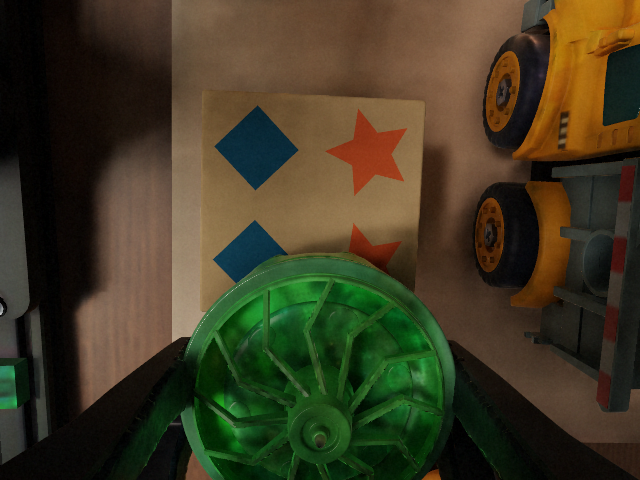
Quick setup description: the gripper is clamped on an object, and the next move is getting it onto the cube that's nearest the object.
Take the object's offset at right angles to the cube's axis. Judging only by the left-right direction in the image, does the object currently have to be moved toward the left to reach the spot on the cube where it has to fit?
Yes

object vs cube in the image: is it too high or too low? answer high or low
low
